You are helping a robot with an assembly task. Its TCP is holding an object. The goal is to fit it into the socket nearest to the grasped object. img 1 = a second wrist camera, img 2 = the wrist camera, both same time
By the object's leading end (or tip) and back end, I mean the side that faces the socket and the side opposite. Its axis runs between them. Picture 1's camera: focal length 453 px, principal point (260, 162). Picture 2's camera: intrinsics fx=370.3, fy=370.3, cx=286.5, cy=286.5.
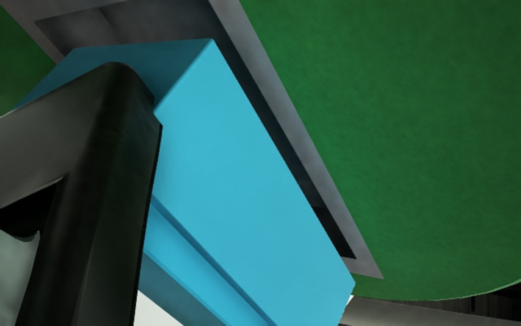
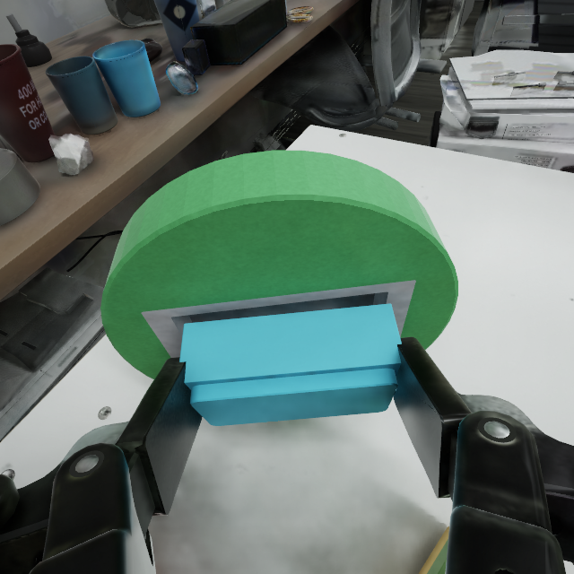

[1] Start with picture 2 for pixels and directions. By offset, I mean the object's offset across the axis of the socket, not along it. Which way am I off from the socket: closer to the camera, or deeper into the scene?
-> Closer to the camera.
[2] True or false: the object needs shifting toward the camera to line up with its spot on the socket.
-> False
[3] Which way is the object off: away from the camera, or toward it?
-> toward
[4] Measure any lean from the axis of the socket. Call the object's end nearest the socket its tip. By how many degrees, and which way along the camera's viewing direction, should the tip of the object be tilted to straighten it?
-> 5° away from the camera
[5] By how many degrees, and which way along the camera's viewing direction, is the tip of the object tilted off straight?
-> 5° toward the camera
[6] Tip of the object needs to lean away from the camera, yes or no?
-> Yes
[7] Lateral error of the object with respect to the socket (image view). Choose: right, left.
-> Right
